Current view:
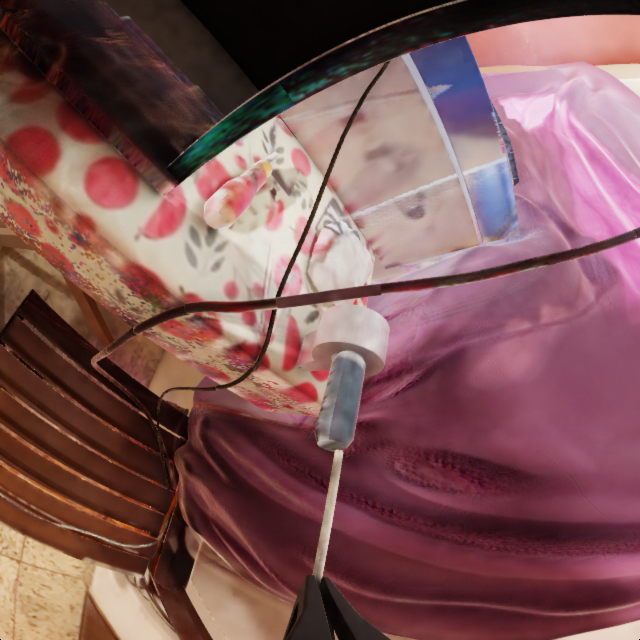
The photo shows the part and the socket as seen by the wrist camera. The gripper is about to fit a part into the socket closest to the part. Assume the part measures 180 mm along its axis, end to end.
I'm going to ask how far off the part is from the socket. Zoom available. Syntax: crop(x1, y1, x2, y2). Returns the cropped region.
crop(240, 310, 420, 490)
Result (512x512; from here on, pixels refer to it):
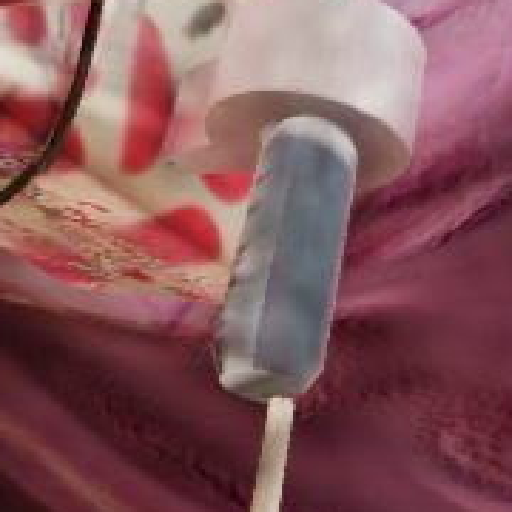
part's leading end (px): (313, 137)
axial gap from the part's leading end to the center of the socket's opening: 3 mm
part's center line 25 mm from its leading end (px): (297, 226)

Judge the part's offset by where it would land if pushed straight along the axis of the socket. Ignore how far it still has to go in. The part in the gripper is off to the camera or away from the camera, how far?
To the camera, 11 mm.

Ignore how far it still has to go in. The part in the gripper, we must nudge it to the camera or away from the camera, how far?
Away from the camera, 11 mm.
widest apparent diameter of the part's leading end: 79 px
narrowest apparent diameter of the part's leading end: 50 px

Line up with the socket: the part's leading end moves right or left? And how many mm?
left, 1 mm

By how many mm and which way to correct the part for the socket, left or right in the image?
1 mm left
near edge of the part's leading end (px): (318, 112)
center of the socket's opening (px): (304, 145)
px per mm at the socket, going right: 4.1

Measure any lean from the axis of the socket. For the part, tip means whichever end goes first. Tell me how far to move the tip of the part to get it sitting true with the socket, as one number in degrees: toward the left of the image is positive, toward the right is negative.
-2.1°

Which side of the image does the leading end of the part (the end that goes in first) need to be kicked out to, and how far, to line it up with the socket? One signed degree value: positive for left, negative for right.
-2.1°
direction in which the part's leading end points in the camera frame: [0.19, -0.68, 0.71]
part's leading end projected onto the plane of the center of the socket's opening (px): (315, 127)

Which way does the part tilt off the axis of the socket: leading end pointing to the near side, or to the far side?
far side

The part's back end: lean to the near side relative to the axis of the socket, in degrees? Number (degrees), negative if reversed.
12.3
